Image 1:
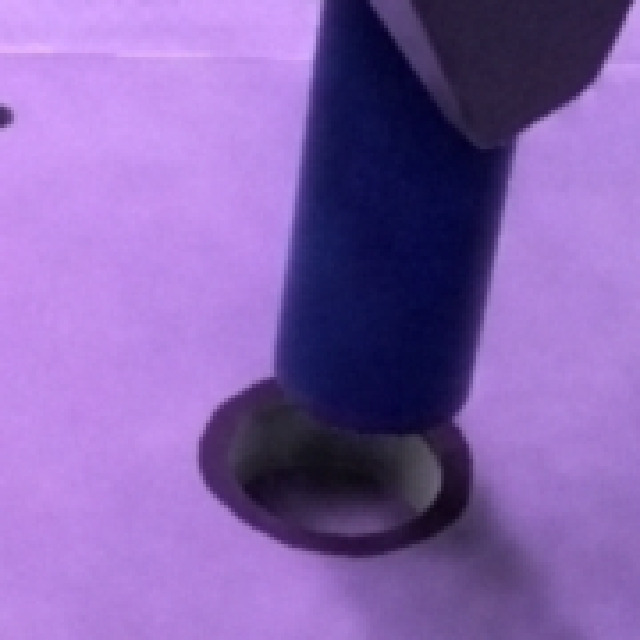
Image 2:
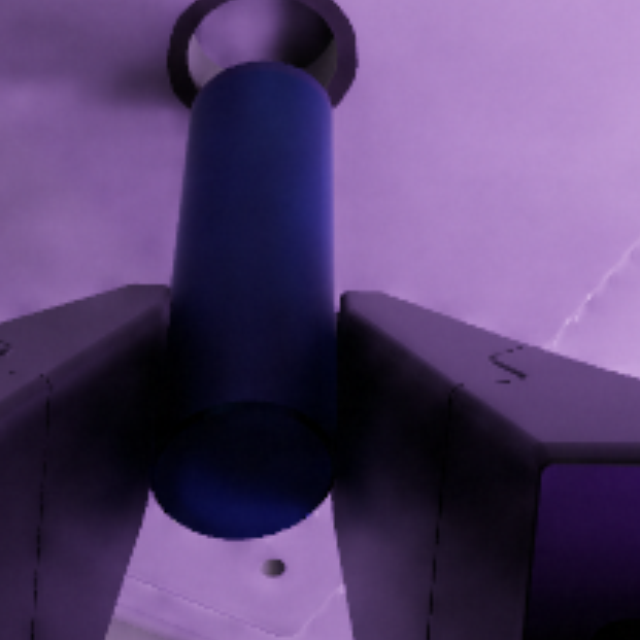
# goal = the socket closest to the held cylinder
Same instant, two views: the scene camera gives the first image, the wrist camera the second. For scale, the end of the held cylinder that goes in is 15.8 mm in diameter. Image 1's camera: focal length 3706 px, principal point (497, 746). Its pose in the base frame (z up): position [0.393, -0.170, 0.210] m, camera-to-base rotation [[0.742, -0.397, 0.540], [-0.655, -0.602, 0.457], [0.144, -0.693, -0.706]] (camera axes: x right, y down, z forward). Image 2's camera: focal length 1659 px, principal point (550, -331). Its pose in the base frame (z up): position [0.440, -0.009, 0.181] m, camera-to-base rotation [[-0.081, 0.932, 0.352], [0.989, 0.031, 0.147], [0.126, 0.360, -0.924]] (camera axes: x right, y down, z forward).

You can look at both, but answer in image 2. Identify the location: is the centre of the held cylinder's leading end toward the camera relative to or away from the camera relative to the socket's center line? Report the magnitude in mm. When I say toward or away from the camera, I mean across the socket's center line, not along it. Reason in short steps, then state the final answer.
Image 2: leading end at (261, 117), socket at (262, 57)
Image 1: leading end at (371, 375), socket at (336, 462)
Let g be the gap along the axis, d the offset away from image 2's camera, and s the offset to the right in image 2
s ≈ 0.3 mm
In image 2 it looks 6.5 mm out along the axis: 0.56 g + 0.83 d = 6.5
In image 1 it looks 1.7 mm across the axis (right is positive): 0.72 d - 0.69 s = 1.7
Solving: g = 7.7 mm, d = 2.6 mm
Final answer: away, 2.6 mm
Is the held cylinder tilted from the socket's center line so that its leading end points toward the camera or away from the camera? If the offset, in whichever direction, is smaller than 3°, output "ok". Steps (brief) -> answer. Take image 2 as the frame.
Leading end at (261, 117)
30 mm back along its center line: (252, 312)
If it were straight, that would be at (251, 308)
The difference has a component of 3.7 px away from the camera
At about 8.37 px/mm, that's 3.7 / 8.37 = 0.4 mm
Its tail end leans asin(0.4 / 30) = 1° that way, so its leading end points toward the camera
Final answer: ok
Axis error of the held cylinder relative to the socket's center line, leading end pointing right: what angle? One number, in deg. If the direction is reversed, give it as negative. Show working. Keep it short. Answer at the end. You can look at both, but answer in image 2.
Leading end at (261, 117)
30 mm back along its center line: (252, 312)
If it were straight, that would be at (251, 308)
The difference has a component of 1.9 px right
At about 10.63 px/mm, that's 1.9 / 10.63 = 0.2 mm
Its tail end leans asin(0.2 / 30) = 0° that way
Final answer: 0
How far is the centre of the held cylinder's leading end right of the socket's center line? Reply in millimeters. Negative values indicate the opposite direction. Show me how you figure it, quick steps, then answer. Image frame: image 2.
Leading end at (261, 117), socket at (262, 57)
Gap along the axis ≈ 7.7 mm
Pushed straight in, it lands at (264, 76)
Its miss has a component of 2.4 px right
Scale that way ≈ 8.74 px/mm
Offset = 2.4 / 8.74 = 0.3 mm
Final answer: +0.3
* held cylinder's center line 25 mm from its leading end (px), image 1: (414, 114)
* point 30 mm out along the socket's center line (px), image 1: (382, 158)
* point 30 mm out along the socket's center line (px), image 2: (252, 232)
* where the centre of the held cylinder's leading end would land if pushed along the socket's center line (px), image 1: (360, 448)
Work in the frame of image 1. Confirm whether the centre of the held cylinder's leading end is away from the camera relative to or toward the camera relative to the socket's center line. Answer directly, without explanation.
away
